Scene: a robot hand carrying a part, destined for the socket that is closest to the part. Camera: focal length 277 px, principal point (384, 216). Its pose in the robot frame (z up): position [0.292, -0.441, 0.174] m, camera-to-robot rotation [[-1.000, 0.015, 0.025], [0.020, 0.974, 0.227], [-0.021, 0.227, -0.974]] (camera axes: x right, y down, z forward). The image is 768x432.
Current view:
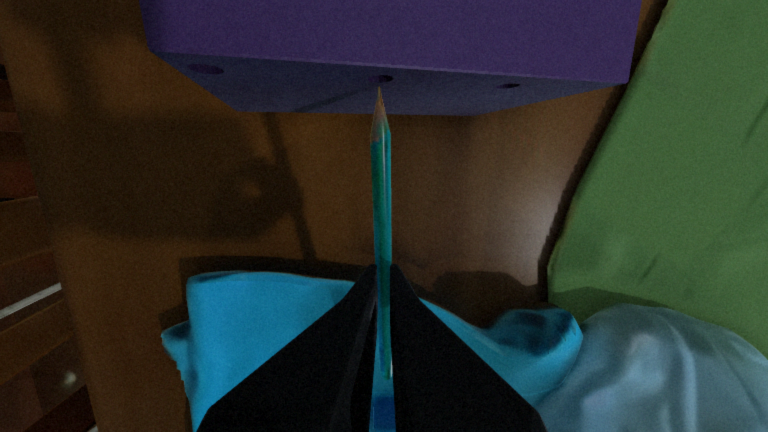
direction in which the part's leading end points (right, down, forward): [-0.02, -0.89, -0.46]
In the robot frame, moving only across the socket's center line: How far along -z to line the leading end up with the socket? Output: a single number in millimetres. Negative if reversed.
-5
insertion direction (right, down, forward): [-0.02, -0.97, -0.23]
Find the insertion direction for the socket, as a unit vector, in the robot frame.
[0.00, -1.00, 0.00]
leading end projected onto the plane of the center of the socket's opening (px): (379, 83)
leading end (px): (379, 86)
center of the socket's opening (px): (380, 79)
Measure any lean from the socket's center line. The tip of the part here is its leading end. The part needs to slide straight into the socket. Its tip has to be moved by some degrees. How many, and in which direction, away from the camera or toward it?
14 degrees, away from the camera.
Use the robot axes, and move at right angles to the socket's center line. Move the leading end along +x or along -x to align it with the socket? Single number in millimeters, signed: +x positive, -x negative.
0
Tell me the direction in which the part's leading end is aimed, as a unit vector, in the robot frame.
[-0.01, -0.97, 0.24]
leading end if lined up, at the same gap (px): (380, 82)
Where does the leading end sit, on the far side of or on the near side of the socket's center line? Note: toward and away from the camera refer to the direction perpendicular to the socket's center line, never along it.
far side
